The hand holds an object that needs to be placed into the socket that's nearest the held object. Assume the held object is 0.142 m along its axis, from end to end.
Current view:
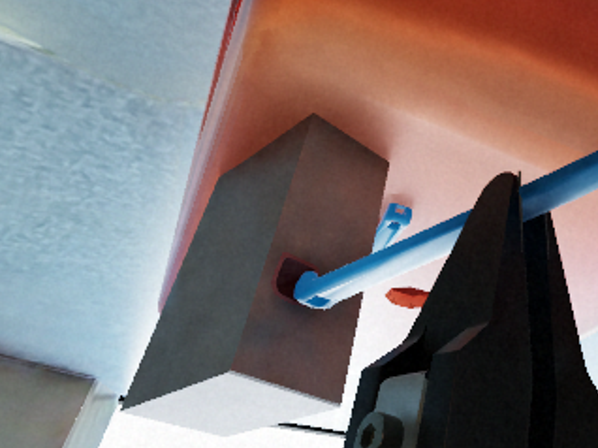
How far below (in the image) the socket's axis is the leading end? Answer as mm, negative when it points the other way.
4.2
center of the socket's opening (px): (296, 280)
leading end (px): (308, 294)
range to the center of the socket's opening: 15.1 cm
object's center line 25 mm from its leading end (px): (372, 260)
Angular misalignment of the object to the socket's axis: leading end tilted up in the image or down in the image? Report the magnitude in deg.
3 deg down
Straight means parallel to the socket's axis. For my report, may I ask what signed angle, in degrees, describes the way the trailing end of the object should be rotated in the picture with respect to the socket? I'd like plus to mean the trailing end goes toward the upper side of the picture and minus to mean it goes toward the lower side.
-3°
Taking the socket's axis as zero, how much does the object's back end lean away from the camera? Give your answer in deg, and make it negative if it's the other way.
-2
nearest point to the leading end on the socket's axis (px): (299, 279)
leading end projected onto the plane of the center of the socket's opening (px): (305, 296)
